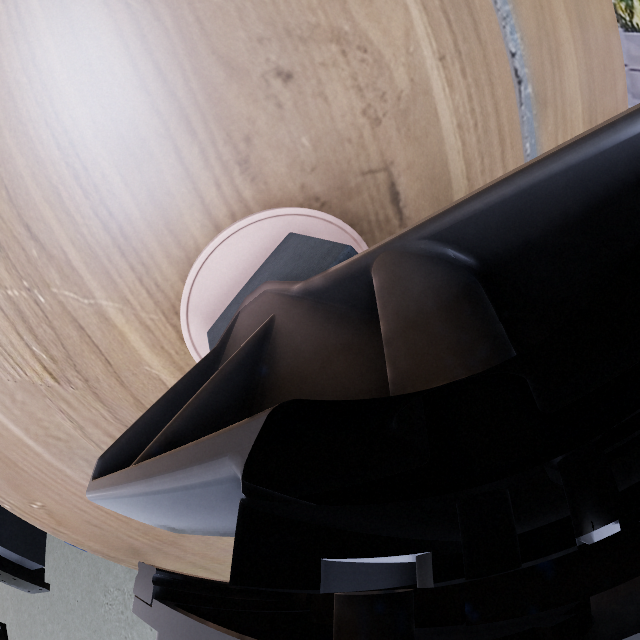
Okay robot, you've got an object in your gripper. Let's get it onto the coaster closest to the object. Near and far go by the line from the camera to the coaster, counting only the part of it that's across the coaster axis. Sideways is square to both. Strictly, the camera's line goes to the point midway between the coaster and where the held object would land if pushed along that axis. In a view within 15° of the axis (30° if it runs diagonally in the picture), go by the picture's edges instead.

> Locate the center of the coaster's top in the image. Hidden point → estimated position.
[287, 312]
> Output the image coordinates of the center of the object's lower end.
[291, 318]
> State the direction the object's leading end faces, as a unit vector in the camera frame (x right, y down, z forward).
[-0.38, -0.32, 0.87]
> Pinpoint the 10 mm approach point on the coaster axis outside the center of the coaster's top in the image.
[293, 323]
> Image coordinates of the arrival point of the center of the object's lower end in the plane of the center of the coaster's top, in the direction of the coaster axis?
[287, 310]
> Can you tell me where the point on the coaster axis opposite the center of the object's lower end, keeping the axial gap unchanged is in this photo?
[291, 320]
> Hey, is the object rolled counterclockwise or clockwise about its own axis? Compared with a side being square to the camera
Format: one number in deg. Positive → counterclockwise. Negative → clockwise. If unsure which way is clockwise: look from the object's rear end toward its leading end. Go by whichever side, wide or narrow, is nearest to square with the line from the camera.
+7
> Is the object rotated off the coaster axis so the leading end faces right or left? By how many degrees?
5° left
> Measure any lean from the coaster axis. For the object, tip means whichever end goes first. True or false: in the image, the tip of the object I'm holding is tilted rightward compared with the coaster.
False
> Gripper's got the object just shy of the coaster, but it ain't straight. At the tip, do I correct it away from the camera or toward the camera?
Toward
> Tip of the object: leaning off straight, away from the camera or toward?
Away
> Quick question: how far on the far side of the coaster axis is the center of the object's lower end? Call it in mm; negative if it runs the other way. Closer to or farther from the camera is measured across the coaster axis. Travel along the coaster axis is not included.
-0.8
